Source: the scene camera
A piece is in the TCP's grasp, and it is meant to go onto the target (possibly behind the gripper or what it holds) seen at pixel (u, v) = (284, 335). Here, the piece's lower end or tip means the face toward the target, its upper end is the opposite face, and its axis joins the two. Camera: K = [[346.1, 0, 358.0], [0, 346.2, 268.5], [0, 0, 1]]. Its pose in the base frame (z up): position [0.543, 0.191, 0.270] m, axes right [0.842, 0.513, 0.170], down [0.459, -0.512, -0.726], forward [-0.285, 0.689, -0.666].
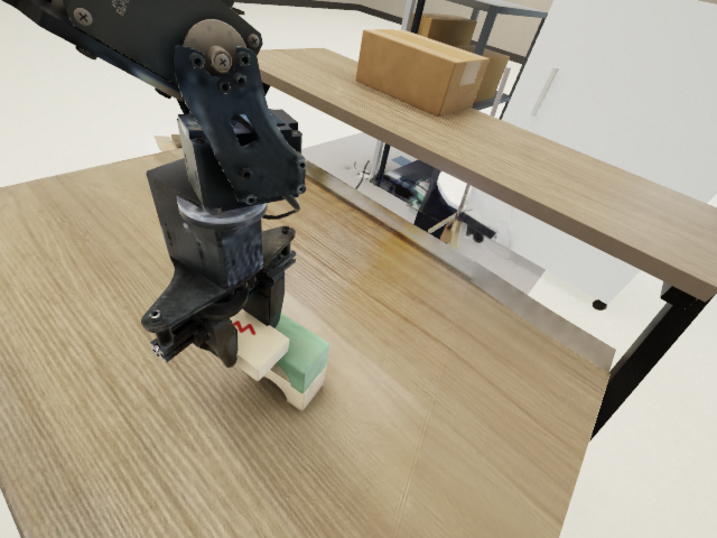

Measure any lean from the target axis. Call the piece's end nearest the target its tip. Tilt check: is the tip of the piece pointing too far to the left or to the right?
left
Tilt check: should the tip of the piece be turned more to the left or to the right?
right
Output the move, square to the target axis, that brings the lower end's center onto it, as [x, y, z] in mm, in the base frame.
[18.7, 23.5, 0.0]
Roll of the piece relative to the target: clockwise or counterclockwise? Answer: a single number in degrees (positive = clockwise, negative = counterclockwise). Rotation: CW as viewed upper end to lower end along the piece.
0
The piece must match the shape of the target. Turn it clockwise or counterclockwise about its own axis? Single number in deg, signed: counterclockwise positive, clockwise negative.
0
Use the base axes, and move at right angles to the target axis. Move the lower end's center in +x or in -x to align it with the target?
+x
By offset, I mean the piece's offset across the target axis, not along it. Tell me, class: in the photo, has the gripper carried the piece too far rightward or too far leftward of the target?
It has carried it too far leftward.
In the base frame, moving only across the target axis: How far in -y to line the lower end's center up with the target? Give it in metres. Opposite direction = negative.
-0.024
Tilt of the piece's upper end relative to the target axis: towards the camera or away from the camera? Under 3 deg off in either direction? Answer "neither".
neither
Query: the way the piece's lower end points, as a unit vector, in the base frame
[-0.04, -0.01, -1.00]
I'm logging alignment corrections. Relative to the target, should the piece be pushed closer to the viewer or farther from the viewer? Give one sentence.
It should be pushed farther from the viewer.
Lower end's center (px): [240, 341]
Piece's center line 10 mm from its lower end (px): [239, 332]
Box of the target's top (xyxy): [236, 302, 331, 373]
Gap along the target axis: 0.002 m
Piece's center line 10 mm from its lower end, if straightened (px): [239, 332]
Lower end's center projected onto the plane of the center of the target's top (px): [240, 343]
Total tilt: 3 deg
